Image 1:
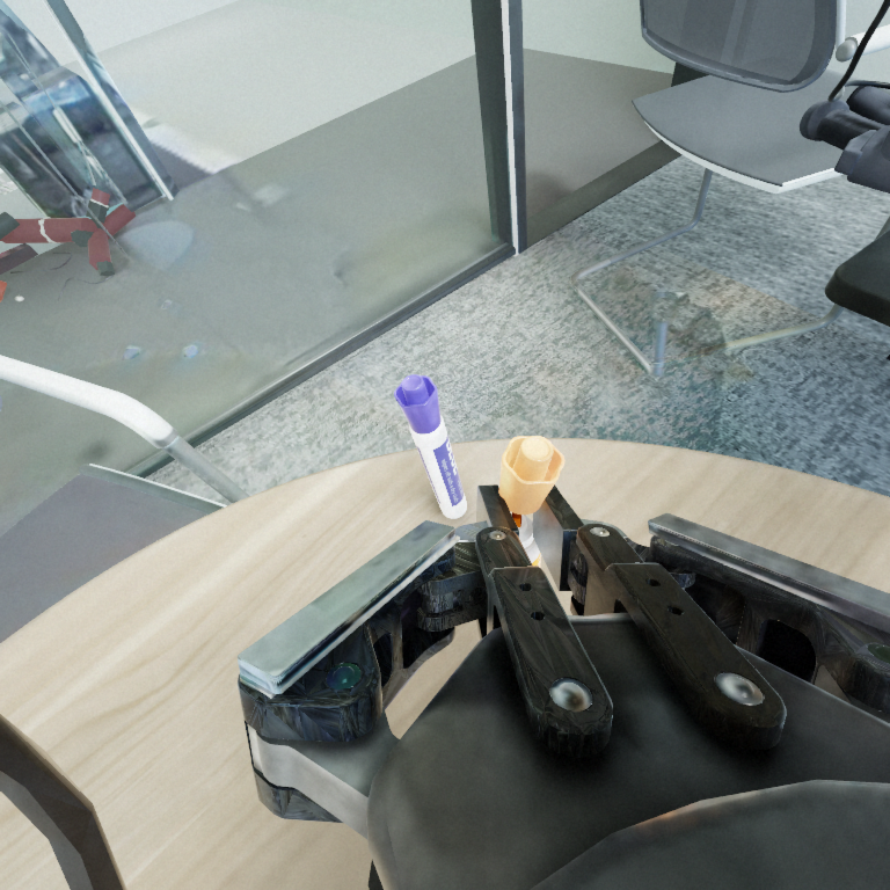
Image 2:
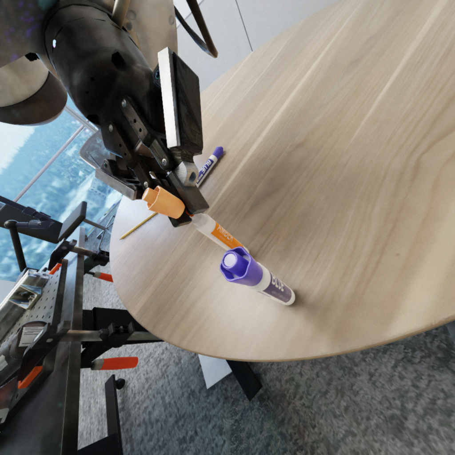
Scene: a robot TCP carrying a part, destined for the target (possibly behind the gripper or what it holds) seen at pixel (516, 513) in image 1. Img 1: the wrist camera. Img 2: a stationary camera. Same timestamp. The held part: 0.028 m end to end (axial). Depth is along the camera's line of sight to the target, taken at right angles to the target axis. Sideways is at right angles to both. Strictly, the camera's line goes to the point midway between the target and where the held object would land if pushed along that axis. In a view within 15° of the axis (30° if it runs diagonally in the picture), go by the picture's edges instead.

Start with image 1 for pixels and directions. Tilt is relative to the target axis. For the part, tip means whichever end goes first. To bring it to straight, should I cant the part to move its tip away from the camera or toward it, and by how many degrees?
Tip away from the camera, 1.8°
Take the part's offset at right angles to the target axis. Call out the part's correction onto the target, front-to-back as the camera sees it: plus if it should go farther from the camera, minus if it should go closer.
-4 mm
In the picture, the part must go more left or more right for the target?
More left
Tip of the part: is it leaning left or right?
Left.
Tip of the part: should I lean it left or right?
Right.
